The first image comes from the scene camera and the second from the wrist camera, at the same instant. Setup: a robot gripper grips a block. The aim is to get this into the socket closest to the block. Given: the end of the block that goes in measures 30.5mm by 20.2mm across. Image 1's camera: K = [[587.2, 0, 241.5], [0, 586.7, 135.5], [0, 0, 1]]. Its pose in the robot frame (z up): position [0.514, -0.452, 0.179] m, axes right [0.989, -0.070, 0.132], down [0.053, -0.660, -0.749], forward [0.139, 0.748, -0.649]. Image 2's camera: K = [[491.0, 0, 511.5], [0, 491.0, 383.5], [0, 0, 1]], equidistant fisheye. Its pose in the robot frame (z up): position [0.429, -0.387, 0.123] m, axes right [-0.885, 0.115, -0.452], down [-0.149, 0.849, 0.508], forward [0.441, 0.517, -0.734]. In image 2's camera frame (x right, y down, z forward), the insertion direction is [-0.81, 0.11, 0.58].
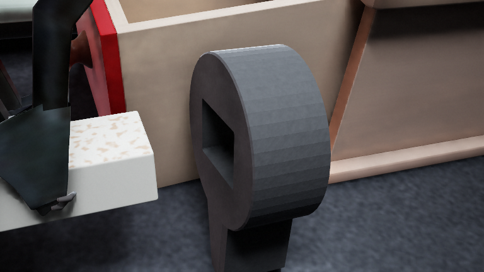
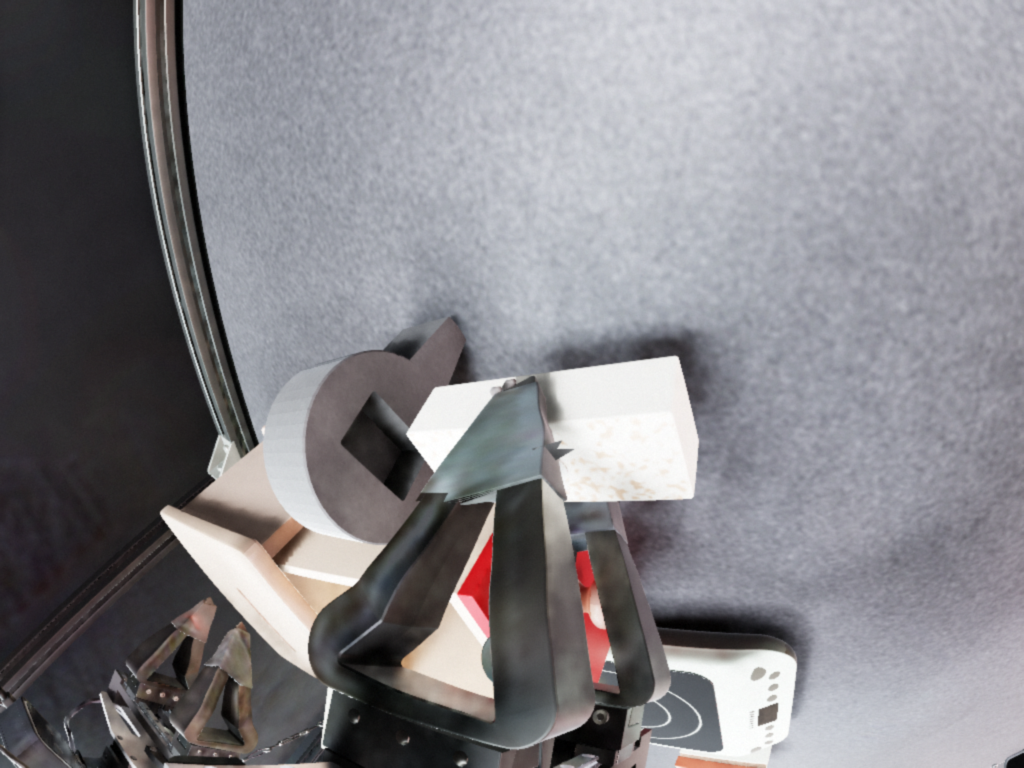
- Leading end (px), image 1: [147, 153]
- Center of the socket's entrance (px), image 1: [216, 142]
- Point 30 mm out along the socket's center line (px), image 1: [137, 155]
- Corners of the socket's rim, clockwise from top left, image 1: [202, 97], [234, 132], [233, 190], [202, 150]
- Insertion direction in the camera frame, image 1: [0.92, -0.15, 0.36]
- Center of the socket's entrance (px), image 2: [388, 447]
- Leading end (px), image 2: [444, 444]
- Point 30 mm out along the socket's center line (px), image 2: [452, 444]
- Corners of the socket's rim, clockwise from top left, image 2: [373, 389], [430, 450], [403, 502], [339, 443]
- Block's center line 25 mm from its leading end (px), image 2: [515, 441]
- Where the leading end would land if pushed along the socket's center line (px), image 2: [389, 447]
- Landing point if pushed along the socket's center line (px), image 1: [216, 142]
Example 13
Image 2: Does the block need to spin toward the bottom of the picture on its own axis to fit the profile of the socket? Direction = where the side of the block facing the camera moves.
Yes
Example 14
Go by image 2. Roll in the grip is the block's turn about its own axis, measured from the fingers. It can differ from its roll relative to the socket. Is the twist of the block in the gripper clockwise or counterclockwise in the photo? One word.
clockwise
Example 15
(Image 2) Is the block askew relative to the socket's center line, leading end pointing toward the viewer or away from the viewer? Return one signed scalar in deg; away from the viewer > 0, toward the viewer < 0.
-5.6
